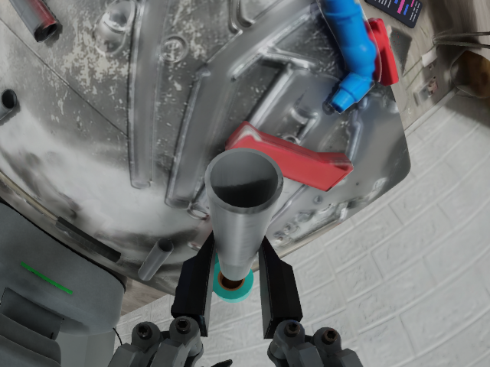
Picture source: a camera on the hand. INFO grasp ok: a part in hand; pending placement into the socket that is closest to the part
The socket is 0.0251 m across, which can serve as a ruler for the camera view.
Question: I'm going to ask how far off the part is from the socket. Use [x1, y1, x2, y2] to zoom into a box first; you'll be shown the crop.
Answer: [170, 210, 290, 330]
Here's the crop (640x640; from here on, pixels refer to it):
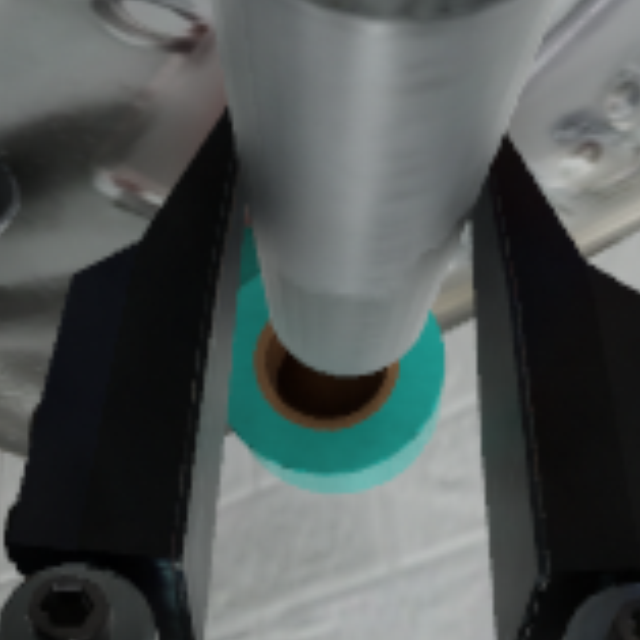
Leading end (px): [347, 298]
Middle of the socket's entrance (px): [326, 360]
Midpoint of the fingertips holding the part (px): [360, 119]
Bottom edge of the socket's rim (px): [325, 419]
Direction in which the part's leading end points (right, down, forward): [-0.06, 0.55, 0.83]
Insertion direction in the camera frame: [0.01, 0.61, 0.80]
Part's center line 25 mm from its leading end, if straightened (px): [339, 246]
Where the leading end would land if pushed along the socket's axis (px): [363, 389]

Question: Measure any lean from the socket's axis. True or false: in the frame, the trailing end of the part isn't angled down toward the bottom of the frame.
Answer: False

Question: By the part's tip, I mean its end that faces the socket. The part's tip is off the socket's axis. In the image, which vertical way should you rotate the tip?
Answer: Down

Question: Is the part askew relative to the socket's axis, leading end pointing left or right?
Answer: Left

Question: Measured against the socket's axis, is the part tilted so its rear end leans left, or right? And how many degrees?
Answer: 3.9° right

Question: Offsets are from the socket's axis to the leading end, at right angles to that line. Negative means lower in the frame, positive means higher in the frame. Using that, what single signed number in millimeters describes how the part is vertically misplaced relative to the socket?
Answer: -6 mm

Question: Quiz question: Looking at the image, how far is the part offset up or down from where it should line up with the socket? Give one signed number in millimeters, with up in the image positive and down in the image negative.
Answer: -6 mm
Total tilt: 5.5°
